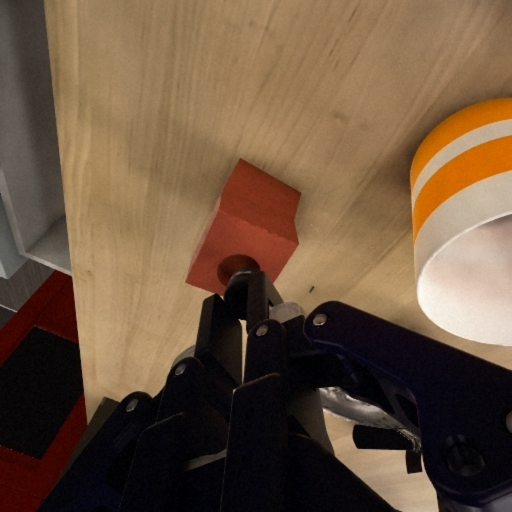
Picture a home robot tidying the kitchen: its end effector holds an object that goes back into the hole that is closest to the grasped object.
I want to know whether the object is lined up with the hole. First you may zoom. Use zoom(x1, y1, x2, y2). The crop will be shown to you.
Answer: zoom(200, 210, 310, 320)
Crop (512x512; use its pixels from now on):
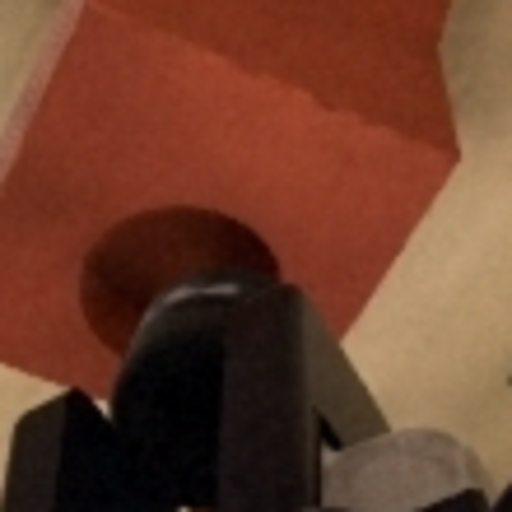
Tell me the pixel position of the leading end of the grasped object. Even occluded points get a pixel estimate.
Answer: x=230, y=356
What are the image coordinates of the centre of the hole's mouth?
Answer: x=181, y=293
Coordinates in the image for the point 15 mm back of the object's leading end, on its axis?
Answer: x=212, y=420
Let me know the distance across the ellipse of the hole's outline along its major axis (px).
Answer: 206 px
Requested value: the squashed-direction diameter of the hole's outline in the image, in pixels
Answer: 167 px
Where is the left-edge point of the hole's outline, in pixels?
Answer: x=76, y=288
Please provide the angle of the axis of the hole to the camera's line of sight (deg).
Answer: 36.5 degrees
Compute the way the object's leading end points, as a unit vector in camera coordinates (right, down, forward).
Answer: [0.09, -0.32, 0.94]
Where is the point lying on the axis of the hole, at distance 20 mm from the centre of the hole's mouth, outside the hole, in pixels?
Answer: x=173, y=408
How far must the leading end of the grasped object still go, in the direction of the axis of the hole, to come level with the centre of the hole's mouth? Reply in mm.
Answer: 13.8 mm
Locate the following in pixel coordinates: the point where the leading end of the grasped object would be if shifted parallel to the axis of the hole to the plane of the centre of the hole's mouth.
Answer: x=231, y=280
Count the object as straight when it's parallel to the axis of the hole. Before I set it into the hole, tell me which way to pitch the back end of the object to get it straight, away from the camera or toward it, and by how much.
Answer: Away from the camera by 14.2°
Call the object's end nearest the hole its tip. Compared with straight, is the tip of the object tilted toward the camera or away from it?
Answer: The tip is tilted 14.2° away from the camera.
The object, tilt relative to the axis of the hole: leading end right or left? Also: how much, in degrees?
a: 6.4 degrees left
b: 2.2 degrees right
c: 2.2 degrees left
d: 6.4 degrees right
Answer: d
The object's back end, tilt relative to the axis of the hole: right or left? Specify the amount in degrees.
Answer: Left, 6.4 degrees
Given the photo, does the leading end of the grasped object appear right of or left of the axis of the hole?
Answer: Right
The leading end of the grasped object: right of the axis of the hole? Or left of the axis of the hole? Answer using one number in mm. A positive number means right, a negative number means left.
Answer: 5.6
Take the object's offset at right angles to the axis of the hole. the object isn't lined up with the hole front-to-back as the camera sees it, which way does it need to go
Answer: back, away from the camera
